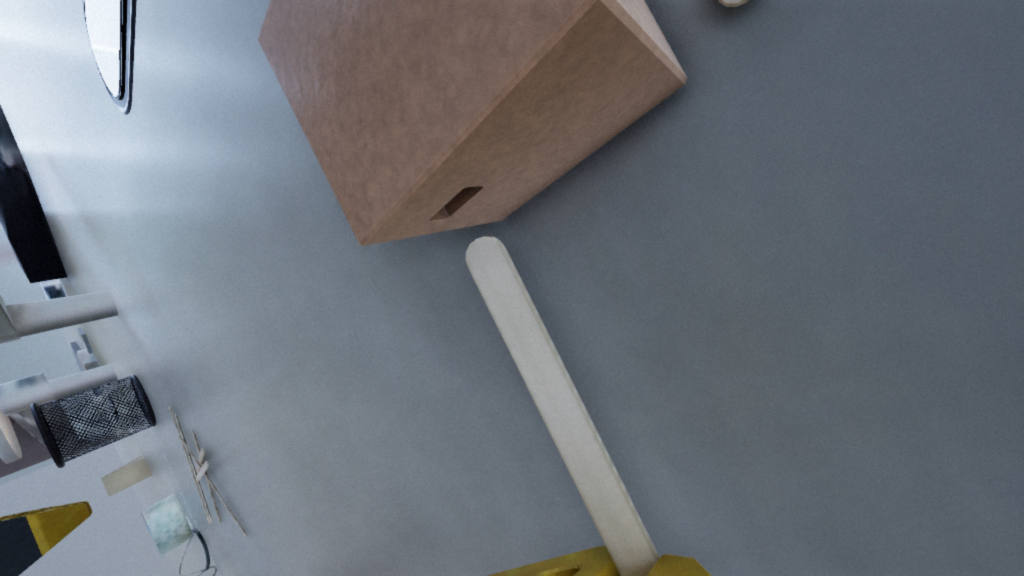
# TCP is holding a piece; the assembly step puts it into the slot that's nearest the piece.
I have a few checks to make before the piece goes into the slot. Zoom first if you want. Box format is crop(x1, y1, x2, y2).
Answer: crop(330, 100, 690, 460)
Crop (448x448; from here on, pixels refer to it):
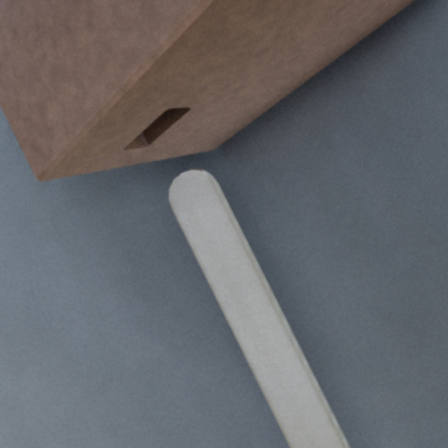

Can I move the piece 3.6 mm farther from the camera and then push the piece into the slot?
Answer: Not yet. Turn the piece 16.2° counterclockwise, as seen from its back end. Then make that move, and push it straight in.

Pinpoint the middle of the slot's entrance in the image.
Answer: (156, 129)

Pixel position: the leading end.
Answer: (183, 173)

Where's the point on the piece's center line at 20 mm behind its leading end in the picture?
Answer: (258, 325)

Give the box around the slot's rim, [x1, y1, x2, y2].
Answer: [121, 107, 193, 150]

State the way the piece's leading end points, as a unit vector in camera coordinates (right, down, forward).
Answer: [-0.45, -0.89, 0.02]

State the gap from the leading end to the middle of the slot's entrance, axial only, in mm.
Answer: 7.3

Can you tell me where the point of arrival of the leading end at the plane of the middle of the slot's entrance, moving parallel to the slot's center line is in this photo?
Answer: (155, 119)
